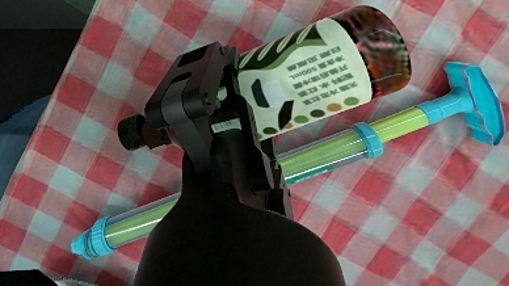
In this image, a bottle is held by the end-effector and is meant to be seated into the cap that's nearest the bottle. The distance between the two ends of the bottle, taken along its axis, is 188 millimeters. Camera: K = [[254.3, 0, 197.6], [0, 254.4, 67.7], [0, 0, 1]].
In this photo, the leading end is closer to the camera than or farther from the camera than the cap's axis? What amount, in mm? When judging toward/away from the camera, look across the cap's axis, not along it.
Hard to tell from this view: somewhere between 12.0 mm closer and 0.0 mm. A closer look or another angle would help.
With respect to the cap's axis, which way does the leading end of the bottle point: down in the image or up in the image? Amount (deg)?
Up, 1 deg
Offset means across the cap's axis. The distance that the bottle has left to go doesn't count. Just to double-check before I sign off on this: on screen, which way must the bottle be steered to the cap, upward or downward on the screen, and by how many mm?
Upward, 7.9 mm
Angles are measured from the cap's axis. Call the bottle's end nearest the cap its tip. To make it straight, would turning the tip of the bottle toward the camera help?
Yes
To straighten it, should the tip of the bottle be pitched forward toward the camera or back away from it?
The tip should be pitched forward toward the camera.
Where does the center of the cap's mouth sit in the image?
(143, 128)
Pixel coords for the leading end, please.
(149, 136)
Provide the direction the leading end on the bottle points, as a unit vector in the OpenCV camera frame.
[-0.90, 0.39, 0.18]
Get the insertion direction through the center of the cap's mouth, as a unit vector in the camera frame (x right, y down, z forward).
[-0.91, 0.41, 0.11]
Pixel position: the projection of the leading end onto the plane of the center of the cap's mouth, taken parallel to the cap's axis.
(145, 137)
